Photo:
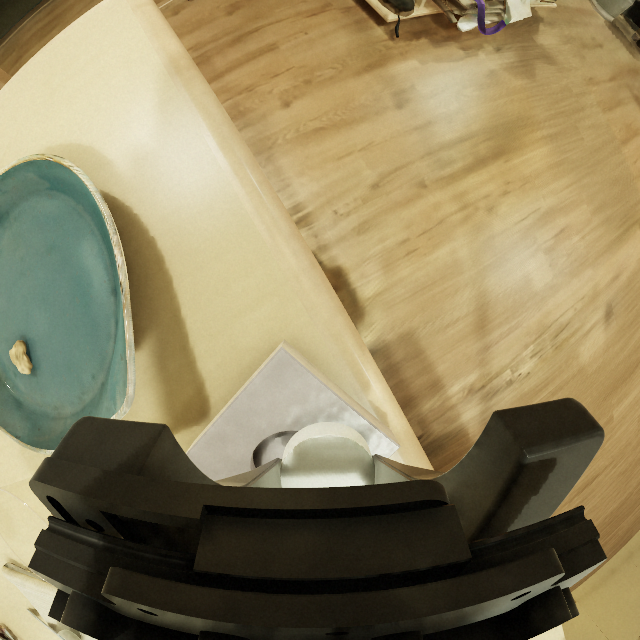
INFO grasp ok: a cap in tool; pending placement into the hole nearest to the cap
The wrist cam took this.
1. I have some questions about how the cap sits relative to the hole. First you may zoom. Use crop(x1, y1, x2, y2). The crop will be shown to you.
crop(190, 320, 480, 610)
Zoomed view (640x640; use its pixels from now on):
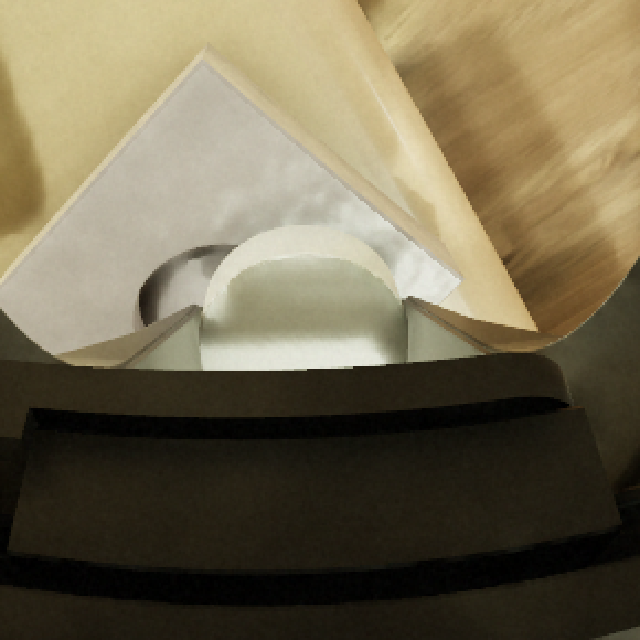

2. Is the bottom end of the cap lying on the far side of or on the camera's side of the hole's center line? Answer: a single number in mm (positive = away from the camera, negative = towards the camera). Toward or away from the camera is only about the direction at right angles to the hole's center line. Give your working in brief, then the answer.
Leading end at x=302, y=313, hole at x=228, y=328
Gap along the axis ≈ 8.3 mm
Pushed straight in, it lands at x=300, y=296
Its miss has a component of 30.8 px towards the camera
Scale that way ≈ 3.47 px/mm
Offset = 30.8 / 3.47 = 8.9 mm
So: -8.9

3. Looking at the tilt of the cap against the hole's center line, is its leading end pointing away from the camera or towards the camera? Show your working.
If it were straight, the cap would be seen about 32° from end-on
It's seen about 27° from end-on
Its back end leans 32 - 27 = 5° towards the camera, so its leading end points away from the camera
So: Away

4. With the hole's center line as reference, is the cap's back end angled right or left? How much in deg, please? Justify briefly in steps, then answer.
Leading end at x=302, y=313
10 mm back along its center line: x=303, y=334
If it were straight, that would be at x=305, y=337
The difference has a component of 1.6 px left
At about 4.68 px/mm, that's 1.6 / 4.68 = 0.3 mm
Its back end leans asin(0.3 / 10) = 2° that way, so its leading end points right
So: Left, 2°
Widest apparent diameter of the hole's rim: 192 px
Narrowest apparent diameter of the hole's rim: 156 px
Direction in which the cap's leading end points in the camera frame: [-0.01, -0.03, 1.00]
